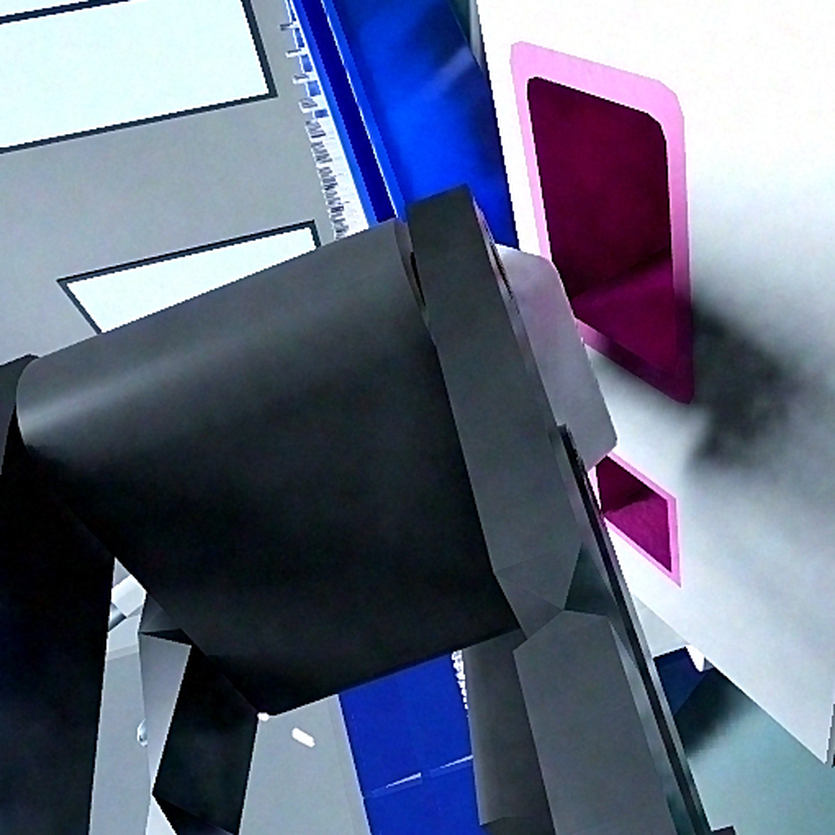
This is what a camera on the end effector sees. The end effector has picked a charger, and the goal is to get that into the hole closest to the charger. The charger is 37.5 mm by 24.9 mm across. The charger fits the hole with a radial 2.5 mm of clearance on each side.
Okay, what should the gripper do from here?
Swing the charger's back end 8 deg up in the image, pivoting on its leading end. Twist it 8 deg clockwise, as seen from its back end. Move the charger 10.2 mm up in the image and 14.0 mm towards the camera. Then push it straight in.
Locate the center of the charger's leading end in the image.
[540, 339]
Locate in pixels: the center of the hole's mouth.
[602, 229]
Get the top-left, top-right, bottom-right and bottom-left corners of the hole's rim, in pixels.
[523, 71], [665, 118], [678, 380], [558, 307]
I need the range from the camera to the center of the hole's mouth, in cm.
13.3 cm
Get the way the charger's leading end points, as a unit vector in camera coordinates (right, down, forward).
[0.71, -0.59, 0.39]
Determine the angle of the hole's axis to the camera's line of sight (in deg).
58
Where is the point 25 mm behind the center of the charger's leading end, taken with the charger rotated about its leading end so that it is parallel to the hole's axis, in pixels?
[409, 414]
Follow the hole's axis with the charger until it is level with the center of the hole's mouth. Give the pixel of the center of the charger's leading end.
[593, 308]
